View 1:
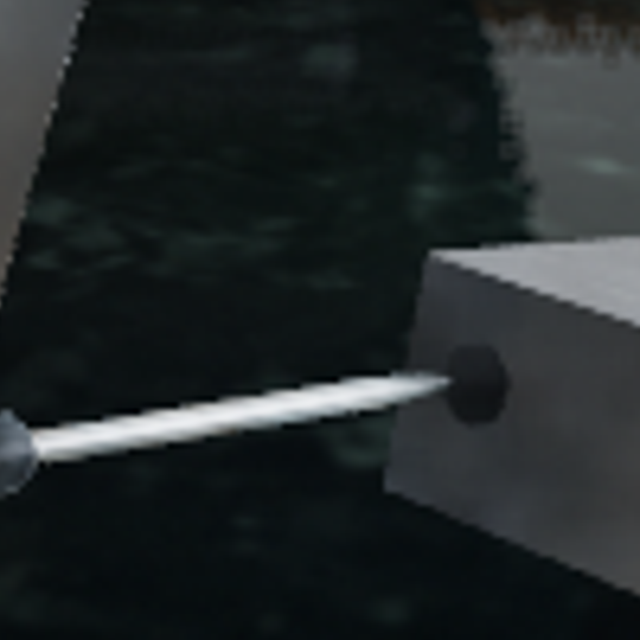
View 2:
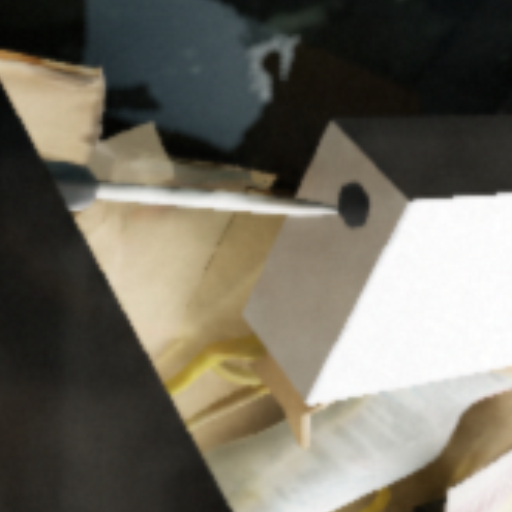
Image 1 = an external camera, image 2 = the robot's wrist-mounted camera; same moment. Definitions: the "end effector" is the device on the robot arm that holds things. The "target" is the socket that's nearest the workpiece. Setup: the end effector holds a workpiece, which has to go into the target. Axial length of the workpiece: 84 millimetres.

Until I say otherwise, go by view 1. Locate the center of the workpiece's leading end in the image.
(445, 381)

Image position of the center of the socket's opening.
(475, 384)

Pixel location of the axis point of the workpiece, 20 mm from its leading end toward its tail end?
(190, 423)

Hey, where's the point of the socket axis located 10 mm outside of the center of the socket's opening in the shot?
(366, 396)

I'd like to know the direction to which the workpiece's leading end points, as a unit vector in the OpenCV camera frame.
[0.84, -0.22, 0.50]

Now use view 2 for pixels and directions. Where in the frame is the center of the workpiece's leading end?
(335, 210)

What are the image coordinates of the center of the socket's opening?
(353, 205)

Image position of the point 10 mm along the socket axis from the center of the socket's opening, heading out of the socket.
(285, 210)

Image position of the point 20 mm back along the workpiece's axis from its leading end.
(189, 197)

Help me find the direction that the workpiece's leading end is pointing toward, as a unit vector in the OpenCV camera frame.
[0.82, 0.12, 0.56]

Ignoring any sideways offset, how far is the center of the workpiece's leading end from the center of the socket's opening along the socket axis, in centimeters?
0.31 cm

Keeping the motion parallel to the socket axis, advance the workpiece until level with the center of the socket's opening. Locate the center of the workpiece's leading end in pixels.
(355, 208)

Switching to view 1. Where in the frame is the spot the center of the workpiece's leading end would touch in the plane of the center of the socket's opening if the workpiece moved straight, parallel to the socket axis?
(478, 377)

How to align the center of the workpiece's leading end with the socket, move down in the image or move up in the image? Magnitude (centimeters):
0.04 cm down

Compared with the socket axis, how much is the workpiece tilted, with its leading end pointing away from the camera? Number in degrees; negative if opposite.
-7

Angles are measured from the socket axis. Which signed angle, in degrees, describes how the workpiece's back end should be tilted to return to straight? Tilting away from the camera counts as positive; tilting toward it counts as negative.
-7°
